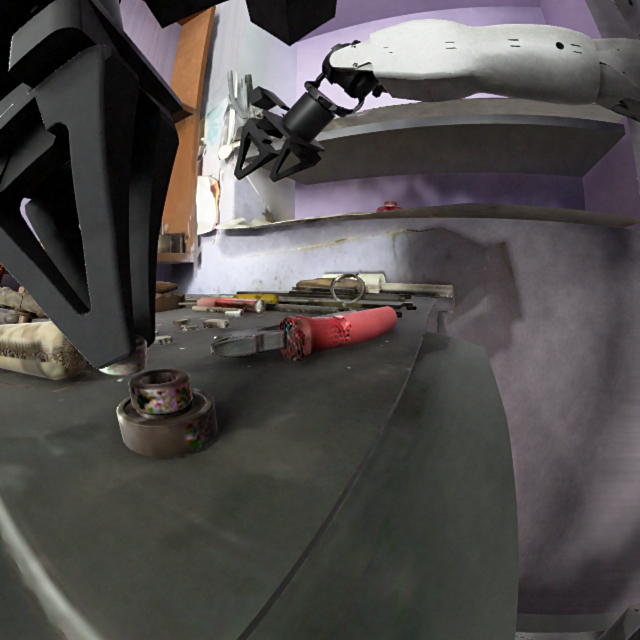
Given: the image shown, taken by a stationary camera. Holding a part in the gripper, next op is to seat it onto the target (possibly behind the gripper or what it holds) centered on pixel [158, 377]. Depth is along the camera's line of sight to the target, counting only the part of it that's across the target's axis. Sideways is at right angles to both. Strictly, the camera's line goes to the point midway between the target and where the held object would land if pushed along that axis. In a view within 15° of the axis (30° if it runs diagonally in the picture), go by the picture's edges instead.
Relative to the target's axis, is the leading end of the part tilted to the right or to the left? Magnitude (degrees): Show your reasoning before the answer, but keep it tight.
Leading end at (121, 367)
10 mm back along its center line: (121, 335)
If it were straight, that would be at (117, 335)
The difference has a component of 3.8 px to the right
At about 3.18 px/mm, that's 3.8 / 3.18 = 1.2 mm
Its back end leans asin(1.2 / 10) = 7° that way, so its leading end points to the left
Answer: Left, 7 deg
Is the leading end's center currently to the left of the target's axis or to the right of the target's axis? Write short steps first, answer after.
Leading end at (121, 367), target at (158, 377)
Gap along the axis ≈ 2.5 mm
Pushed straight on, it lands at (122, 375)
Its miss has a component of 35.5 px to the left
Scale that way ≈ 3.19 px/mm
Offset = 35.5 / 3.19 = 11.1 mm
Answer: Left
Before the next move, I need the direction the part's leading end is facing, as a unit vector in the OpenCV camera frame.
[-0.14, 0.98, 0.15]
